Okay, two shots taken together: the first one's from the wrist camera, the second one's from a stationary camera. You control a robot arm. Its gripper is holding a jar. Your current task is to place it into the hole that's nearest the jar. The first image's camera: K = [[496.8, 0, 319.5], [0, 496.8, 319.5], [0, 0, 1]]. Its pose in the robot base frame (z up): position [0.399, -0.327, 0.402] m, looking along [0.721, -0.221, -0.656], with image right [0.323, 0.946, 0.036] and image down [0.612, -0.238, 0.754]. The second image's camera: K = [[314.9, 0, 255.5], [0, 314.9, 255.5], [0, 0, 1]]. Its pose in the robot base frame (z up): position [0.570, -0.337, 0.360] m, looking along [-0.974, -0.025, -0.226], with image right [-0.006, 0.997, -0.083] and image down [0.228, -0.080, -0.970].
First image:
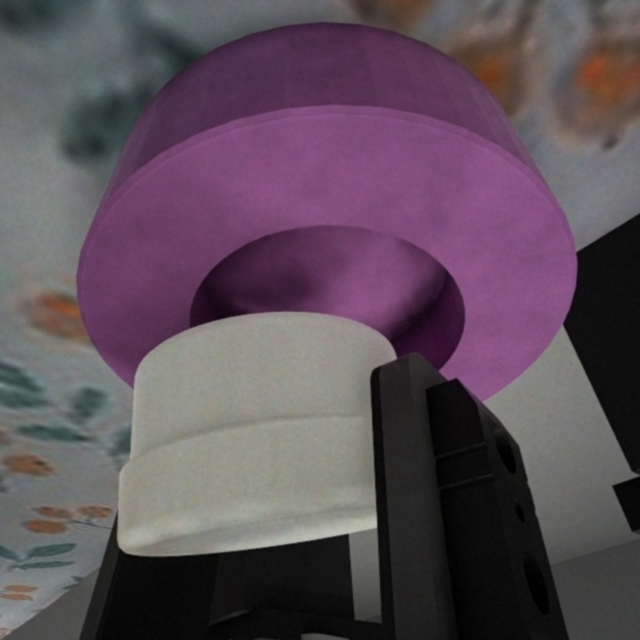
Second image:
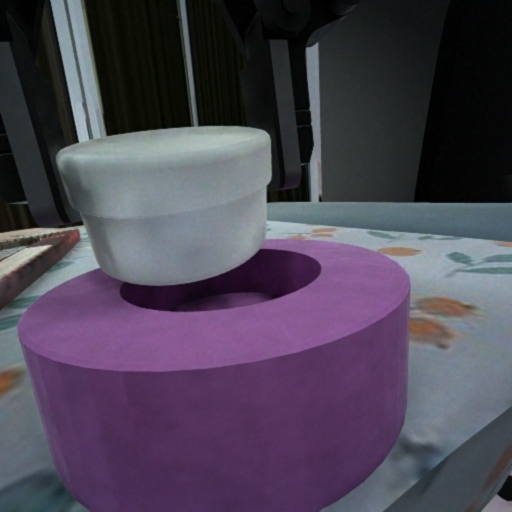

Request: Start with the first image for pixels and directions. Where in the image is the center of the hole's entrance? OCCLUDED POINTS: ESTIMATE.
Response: (328, 337)
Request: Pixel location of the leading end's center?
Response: (270, 371)
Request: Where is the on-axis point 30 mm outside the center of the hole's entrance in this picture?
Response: (336, 471)
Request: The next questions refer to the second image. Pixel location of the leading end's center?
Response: (185, 240)
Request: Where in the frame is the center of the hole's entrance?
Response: (223, 270)
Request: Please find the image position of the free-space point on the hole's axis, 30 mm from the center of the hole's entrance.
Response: (211, 167)
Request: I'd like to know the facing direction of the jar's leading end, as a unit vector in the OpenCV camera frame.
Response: [0.06, 0.88, 0.47]
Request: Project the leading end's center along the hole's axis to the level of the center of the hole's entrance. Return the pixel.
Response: (189, 269)
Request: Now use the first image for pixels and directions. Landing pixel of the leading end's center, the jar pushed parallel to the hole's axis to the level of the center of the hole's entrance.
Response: (271, 336)
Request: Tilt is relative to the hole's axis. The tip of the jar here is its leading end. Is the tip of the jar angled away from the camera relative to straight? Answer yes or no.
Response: no
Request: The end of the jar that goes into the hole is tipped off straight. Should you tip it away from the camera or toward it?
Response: away
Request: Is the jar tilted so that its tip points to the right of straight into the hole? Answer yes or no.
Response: no
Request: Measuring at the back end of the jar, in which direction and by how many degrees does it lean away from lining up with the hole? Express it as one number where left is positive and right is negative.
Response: -6°
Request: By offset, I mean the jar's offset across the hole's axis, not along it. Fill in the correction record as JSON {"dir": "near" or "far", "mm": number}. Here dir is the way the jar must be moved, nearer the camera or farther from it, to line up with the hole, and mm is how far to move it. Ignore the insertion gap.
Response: {"dir": "far", "mm": 1}
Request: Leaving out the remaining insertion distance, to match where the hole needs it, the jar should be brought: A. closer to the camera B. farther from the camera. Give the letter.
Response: B
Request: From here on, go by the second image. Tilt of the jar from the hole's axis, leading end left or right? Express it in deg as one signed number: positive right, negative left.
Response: 1
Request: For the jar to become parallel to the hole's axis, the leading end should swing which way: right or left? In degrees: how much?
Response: Left, 1°
